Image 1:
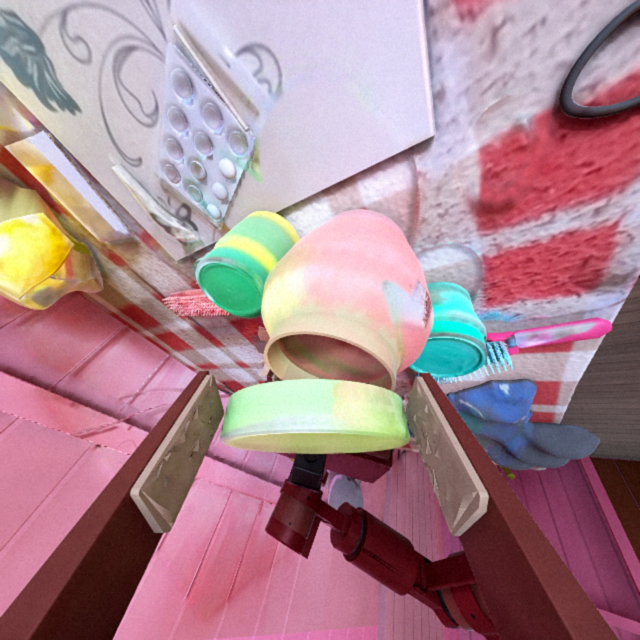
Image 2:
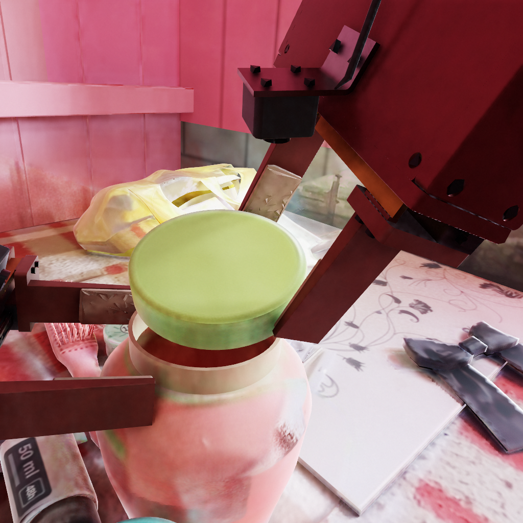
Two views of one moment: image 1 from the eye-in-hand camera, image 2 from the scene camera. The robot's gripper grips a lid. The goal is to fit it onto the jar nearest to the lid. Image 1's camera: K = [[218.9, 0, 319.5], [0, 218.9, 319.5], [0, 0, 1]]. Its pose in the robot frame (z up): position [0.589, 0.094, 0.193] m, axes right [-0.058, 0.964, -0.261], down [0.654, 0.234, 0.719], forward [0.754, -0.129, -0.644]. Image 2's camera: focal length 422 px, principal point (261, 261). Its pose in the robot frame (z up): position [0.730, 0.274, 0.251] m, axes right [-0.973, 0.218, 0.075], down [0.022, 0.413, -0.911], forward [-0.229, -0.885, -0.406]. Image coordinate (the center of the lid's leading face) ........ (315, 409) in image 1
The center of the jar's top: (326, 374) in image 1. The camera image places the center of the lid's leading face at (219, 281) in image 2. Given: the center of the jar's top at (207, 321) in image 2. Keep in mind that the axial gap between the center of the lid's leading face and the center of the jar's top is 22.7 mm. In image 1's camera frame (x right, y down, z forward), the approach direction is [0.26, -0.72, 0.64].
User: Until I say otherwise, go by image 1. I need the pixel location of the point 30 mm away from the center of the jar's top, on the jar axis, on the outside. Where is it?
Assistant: (311, 427)

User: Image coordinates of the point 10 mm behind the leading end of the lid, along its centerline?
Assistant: (315, 431)

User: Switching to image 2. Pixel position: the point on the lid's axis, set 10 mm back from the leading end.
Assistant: (219, 266)

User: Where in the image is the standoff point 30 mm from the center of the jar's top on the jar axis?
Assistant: (208, 269)

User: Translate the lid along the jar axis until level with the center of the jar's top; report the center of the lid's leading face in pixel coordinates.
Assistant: (218, 320)

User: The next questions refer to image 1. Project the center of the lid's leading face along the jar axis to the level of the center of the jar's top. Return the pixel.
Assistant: (326, 370)

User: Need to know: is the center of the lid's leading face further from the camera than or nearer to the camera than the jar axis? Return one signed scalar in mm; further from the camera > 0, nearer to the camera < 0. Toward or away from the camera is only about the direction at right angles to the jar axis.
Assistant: -5.7

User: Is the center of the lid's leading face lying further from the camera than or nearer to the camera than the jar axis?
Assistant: Nearer

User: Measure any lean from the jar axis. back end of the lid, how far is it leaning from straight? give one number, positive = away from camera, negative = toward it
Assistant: +4.8°

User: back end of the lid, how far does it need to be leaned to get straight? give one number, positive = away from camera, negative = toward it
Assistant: -4.8°

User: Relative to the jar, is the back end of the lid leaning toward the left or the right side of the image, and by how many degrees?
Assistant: Toward the right side, 15.6 degrees

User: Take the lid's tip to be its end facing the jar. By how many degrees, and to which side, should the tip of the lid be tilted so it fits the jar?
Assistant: 15.6° to the right

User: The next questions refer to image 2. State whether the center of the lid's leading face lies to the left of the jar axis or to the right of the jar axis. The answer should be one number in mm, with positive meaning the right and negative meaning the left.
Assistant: +5.6

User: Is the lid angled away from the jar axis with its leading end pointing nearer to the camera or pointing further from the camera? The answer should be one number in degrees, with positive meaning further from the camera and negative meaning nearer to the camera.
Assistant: +16.0
